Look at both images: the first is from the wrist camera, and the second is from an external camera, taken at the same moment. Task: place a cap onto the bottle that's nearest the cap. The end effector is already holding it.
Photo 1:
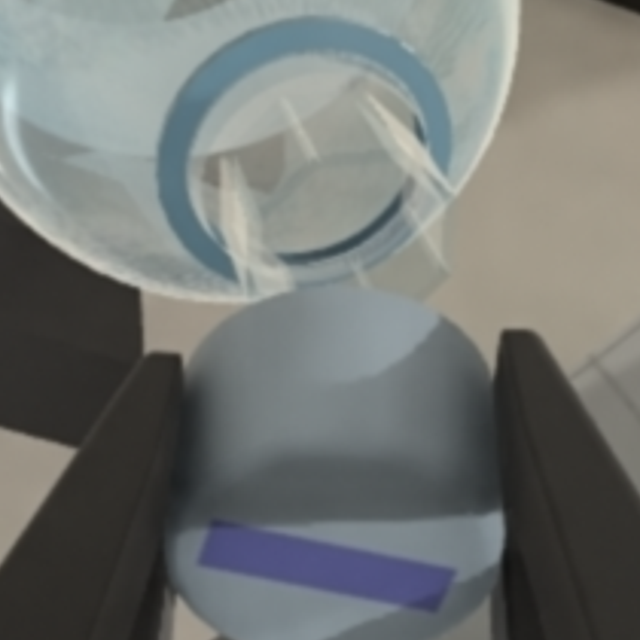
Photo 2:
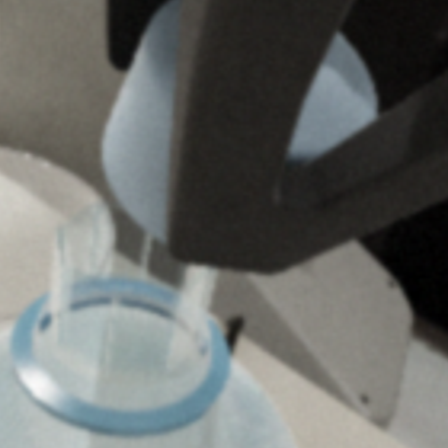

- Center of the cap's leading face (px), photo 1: [337, 408]
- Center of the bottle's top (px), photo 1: [353, 248]
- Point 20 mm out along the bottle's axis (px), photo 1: [412, 364]
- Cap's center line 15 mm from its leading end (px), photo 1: [335, 539]
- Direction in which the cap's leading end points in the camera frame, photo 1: [-0.03, -0.55, 0.84]
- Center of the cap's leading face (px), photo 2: [213, 173]
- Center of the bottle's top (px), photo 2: [136, 247]
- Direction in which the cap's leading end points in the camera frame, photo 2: [-0.27, 0.48, 0.83]
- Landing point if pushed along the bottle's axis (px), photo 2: [194, 271]
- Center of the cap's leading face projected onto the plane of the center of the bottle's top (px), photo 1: [298, 315]
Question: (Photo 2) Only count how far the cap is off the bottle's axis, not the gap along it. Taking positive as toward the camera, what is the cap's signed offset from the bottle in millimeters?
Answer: +3.1 mm
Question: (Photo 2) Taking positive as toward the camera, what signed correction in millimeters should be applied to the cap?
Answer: -3.1 mm
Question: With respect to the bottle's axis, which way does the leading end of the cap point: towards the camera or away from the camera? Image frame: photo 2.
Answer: Away
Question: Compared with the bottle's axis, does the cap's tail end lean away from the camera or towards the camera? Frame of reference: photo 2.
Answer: Towards
